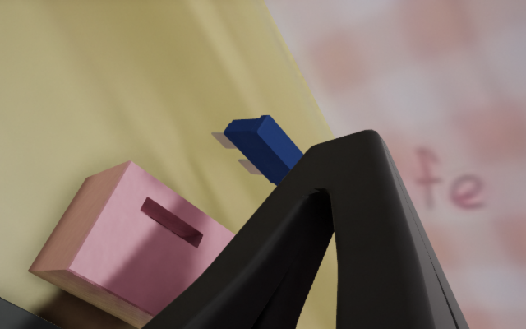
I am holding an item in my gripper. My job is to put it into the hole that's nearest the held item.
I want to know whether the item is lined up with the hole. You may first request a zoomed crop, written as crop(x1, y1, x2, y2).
crop(80, 0, 360, 280)
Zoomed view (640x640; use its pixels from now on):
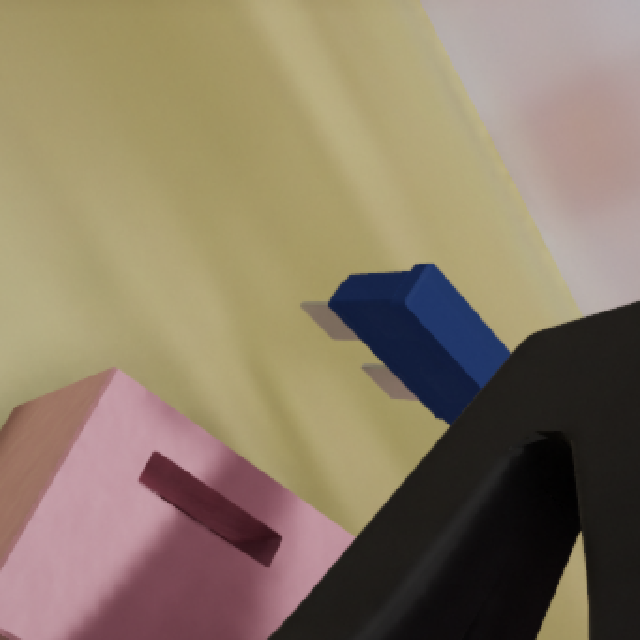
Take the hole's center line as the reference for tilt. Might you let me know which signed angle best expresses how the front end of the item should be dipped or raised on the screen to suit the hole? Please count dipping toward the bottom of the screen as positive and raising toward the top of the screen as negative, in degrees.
+12°
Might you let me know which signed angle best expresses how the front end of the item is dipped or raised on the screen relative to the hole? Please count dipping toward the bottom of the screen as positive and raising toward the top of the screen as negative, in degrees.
-12°
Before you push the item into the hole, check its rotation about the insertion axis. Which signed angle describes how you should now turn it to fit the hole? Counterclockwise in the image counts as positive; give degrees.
+2°
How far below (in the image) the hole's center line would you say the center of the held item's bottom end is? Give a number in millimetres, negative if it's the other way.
-12
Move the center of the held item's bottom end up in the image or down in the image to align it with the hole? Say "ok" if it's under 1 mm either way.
Down
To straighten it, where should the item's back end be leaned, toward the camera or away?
It should be leaned away from the camera.
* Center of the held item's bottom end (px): [348, 351]
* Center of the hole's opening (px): [213, 510]
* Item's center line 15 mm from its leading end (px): [458, 355]
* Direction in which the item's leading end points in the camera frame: [-0.66, -0.04, 0.75]
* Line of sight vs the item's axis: 38°
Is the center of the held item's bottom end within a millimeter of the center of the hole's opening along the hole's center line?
No
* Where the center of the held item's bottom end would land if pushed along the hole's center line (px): [199, 398]
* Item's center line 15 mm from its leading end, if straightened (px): [457, 317]
